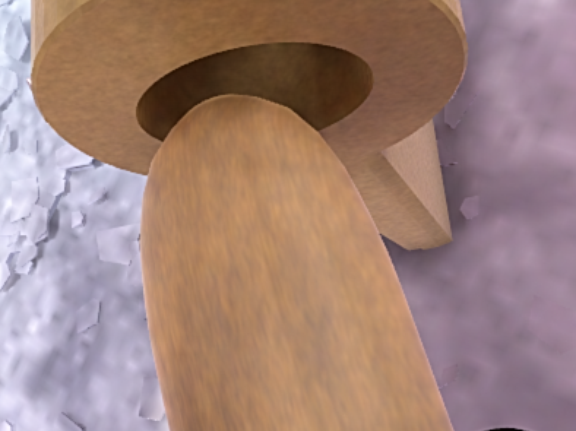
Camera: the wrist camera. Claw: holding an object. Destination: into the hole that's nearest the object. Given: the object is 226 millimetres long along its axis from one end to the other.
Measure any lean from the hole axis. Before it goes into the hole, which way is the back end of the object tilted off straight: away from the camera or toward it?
The back end is tilted 5° toward the camera.
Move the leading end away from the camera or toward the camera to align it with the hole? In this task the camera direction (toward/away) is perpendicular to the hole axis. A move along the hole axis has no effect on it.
Away
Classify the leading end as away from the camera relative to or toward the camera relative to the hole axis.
Toward
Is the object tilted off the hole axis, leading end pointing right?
No
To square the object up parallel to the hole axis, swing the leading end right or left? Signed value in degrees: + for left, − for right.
-11
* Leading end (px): (213, 109)
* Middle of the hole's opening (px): (252, 103)
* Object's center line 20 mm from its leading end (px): (255, 251)
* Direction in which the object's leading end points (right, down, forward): [-0.27, -0.90, 0.34]
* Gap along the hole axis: 1.1 mm
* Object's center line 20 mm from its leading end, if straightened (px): (224, 262)
